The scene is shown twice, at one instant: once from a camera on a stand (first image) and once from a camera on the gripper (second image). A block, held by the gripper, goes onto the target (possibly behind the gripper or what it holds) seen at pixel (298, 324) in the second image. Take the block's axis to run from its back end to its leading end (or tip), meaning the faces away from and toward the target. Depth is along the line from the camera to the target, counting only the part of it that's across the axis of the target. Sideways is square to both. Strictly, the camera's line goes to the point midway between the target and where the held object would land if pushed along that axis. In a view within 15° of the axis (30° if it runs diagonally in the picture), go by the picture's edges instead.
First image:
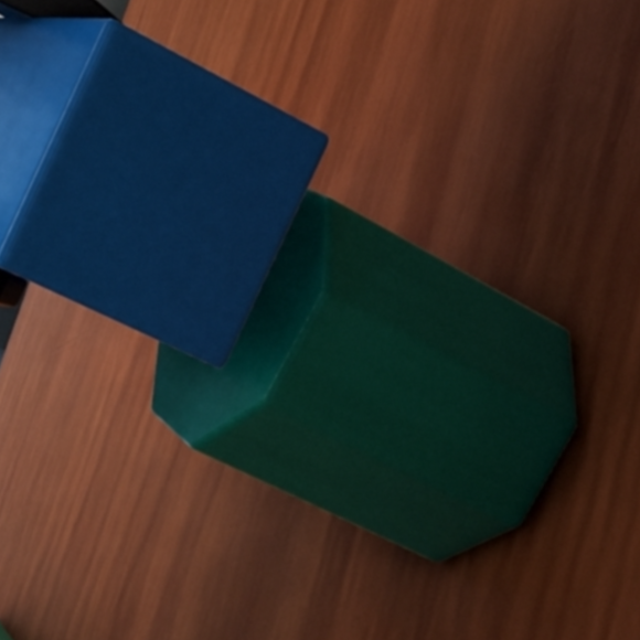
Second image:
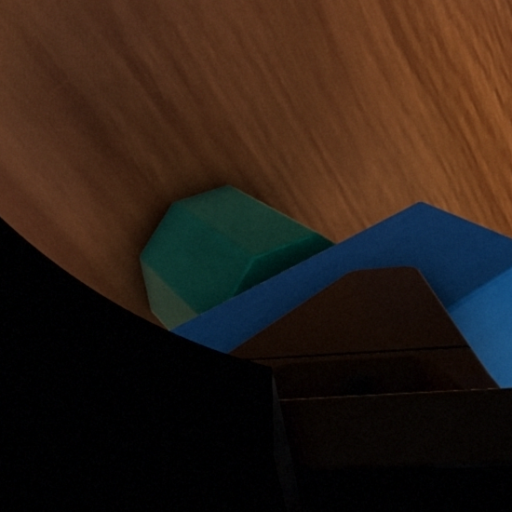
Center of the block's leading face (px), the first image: (170, 221)
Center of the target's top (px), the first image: (234, 308)
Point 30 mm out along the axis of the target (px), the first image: (33, 206)
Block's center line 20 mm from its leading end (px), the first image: (35, 154)
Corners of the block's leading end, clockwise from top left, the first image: (128, 107), (335, 137), (226, 372), (45, 284)
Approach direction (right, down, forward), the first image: [0.84, 0.42, 0.35]
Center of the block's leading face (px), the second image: (307, 331)
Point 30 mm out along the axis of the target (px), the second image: (393, 397)
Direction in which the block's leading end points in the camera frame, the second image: [-0.57, -0.22, 0.79]
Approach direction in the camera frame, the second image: [-0.56, -0.20, 0.80]
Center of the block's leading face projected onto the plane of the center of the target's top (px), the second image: (276, 306)
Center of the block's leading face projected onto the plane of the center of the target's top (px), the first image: (243, 259)
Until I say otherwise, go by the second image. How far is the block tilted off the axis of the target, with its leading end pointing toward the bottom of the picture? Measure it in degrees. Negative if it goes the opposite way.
0
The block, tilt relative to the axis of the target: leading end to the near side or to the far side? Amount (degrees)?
Near side, 1 degree
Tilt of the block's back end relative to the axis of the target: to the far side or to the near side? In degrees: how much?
Far side, 1 degree
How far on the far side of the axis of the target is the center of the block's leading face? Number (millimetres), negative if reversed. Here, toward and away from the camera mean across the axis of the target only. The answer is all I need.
-7.3
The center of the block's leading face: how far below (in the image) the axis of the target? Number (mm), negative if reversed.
-0.2
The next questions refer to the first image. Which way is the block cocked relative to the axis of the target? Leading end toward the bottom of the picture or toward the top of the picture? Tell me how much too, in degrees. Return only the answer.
Up, 1 degree
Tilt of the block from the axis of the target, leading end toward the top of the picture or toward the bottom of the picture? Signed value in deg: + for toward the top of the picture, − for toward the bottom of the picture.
1
